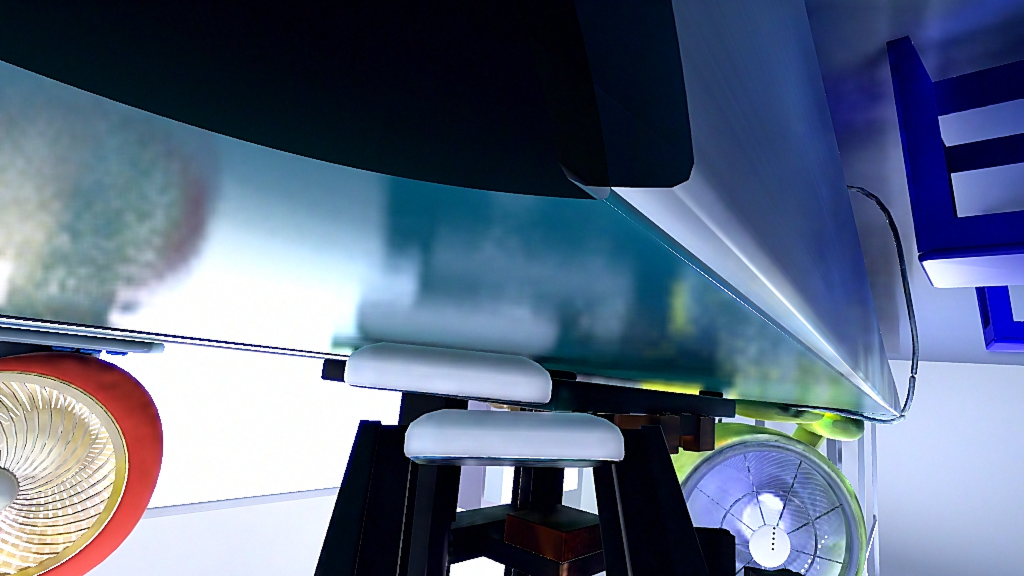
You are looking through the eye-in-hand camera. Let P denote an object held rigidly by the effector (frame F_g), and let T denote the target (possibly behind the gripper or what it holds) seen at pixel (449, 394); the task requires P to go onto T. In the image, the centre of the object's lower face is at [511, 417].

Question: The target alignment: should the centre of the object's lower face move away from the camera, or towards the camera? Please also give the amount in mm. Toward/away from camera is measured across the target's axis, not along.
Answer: Hard to tell from this view: probably between 2 mm towards and 14 mm away. A closer look or another angle would help.

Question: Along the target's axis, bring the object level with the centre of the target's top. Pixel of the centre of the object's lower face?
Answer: [512, 401]

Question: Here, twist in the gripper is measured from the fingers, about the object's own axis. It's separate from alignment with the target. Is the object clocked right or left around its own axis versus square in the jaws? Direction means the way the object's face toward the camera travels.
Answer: right

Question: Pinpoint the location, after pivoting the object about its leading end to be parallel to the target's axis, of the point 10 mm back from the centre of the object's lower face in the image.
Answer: [507, 460]

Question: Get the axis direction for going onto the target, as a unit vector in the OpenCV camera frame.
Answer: [0.10, -0.98, 0.18]

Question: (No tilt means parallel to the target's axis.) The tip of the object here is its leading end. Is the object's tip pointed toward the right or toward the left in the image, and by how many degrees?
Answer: Toward the left, 4°

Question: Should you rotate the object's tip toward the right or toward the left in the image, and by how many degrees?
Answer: Toward the right, 4°

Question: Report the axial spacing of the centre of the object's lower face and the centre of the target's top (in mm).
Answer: 4

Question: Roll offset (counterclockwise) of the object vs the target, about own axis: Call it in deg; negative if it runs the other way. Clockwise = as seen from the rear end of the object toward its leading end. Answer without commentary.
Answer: -1

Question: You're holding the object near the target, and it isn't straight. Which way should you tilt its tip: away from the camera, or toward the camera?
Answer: toward

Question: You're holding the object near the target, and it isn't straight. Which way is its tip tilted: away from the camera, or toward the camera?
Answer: away

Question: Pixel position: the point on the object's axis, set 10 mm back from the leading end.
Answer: [510, 460]

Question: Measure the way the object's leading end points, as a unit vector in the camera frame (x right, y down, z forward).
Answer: [0.02, -0.93, 0.36]
